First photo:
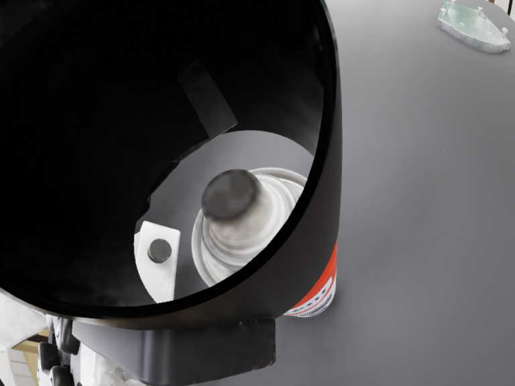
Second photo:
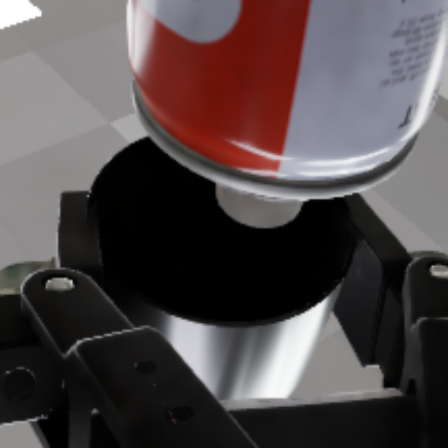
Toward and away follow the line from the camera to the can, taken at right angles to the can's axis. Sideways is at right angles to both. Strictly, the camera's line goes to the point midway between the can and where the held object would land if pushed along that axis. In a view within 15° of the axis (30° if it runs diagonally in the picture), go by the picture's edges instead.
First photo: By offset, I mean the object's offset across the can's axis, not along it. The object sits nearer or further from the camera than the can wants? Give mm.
Nearer, 5.0 mm.
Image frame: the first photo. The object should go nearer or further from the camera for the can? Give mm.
Further, 5.0 mm.
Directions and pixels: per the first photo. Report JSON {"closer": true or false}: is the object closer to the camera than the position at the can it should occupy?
{"closer": true}
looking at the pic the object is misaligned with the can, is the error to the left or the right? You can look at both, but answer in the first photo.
to the left
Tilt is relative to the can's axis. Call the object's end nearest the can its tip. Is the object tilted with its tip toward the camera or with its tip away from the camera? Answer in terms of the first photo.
It's tilted 2° with its tip away from the camera.
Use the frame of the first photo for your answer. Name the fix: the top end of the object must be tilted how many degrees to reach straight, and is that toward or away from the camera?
2 degrees away from the camera
